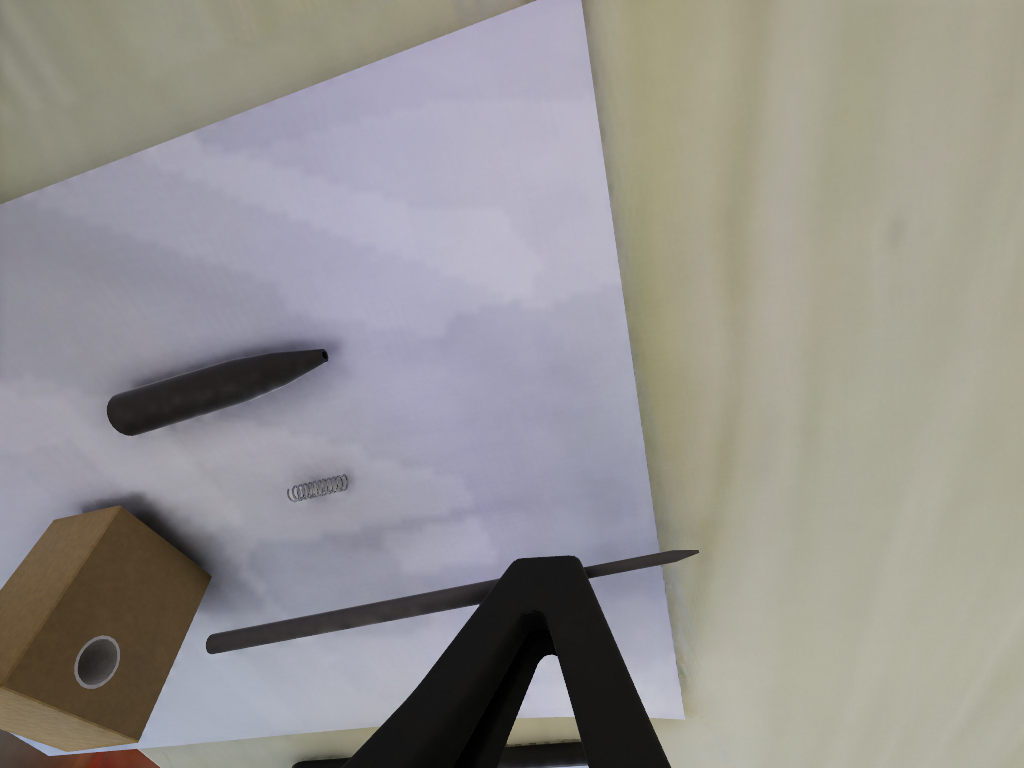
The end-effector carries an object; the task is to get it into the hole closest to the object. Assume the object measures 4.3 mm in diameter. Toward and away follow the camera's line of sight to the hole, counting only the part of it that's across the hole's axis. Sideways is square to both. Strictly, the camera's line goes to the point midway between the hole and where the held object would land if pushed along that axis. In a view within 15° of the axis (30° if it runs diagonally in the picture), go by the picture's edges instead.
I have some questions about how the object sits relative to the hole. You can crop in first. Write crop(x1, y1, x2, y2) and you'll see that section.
crop(0, 388, 380, 768)
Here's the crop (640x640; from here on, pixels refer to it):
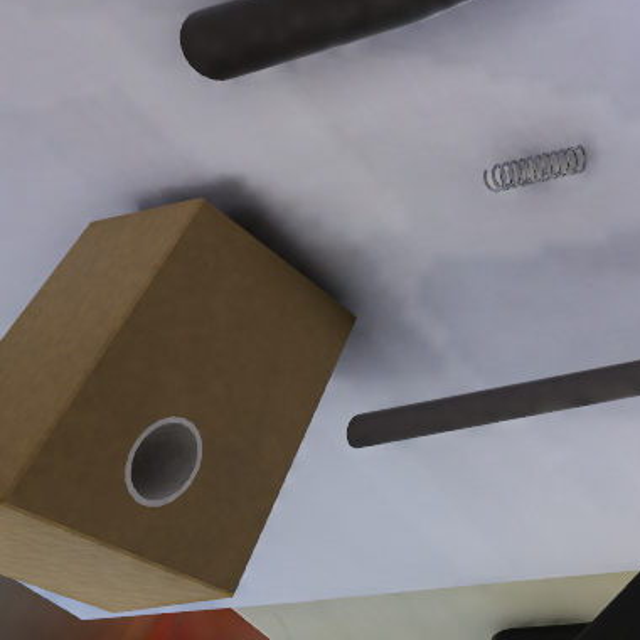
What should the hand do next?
It's lined up and straight, so guide it straight in.
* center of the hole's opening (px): (165, 460)
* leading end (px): (358, 431)
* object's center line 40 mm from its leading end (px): (624, 380)
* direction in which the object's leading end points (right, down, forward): [-0.96, 0.24, 0.14]
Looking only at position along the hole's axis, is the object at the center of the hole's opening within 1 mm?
no
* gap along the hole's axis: 30.1 mm
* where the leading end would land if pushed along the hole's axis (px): (175, 461)
